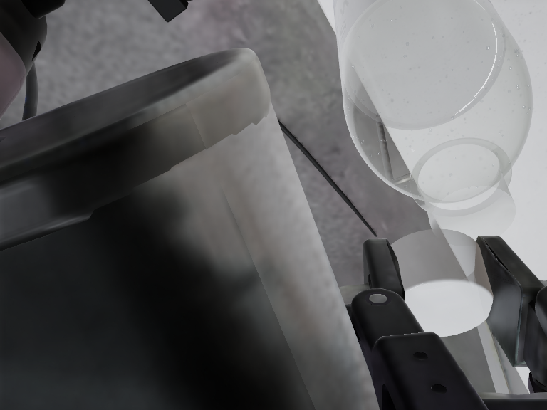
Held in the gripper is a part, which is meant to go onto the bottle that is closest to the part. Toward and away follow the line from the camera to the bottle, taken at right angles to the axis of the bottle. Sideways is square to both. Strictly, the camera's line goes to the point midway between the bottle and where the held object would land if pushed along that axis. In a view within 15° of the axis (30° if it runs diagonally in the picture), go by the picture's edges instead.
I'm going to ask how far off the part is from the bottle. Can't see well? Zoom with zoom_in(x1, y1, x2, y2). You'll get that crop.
zoom_in(217, 70, 547, 400)
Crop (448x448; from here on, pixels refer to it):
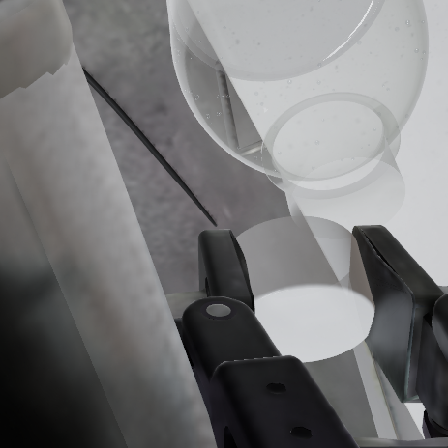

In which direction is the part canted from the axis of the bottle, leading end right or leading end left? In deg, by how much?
2° right

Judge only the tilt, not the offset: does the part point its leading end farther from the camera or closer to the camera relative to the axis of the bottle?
closer

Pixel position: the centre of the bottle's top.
[330, 151]

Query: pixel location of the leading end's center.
[289, 259]

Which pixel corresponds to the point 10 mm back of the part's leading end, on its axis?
[296, 296]

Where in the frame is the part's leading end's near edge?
[275, 218]

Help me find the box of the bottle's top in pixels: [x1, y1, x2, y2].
[261, 96, 401, 200]

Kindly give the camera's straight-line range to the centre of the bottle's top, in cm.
19.6 cm

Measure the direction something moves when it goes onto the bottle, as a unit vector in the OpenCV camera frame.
[0.04, -0.67, 0.74]

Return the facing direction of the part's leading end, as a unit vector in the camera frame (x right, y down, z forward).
[0.03, -0.72, 0.69]

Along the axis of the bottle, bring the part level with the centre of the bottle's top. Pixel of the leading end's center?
[269, 171]

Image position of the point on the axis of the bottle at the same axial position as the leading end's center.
[359, 240]
